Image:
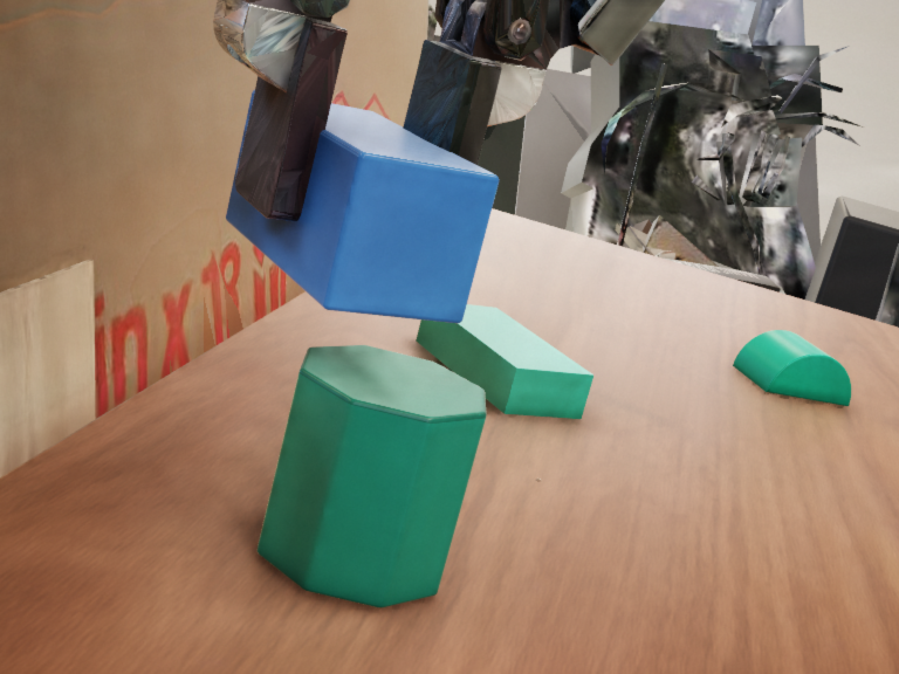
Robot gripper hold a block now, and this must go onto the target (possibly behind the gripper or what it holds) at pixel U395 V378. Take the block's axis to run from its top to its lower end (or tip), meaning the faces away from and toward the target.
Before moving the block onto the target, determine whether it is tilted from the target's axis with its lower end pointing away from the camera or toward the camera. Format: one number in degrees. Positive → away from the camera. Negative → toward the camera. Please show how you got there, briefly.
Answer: Lower end at [335, 269]
20 mm back along its center line: [357, 173]
If it were straight, that would be at [358, 174]
The difference has a component of 0.1 px away from the camera
At about 0.85 px/mm, that's 0.1 / 0.85 = 0.1 mm
Its top leans asin(0.1 / 20) = 0° that way
Answer: 0

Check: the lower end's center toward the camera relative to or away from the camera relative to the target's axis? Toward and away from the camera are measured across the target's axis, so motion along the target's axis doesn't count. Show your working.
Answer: Lower end at [335, 269], target at [395, 378]
Gap along the axis ≈ 16.0 mm
Pushed straight on, it lands at [317, 343]
Its miss has a component of 16.1 px away from the camera
Scale that way ≈ 1.47 px/mm
Offset = 16.1 / 1.47 = 11.0 mm
Answer: Away

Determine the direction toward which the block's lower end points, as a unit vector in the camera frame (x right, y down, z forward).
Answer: [-0.24, 0.94, 0.26]

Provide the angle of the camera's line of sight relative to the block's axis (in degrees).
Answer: 77°
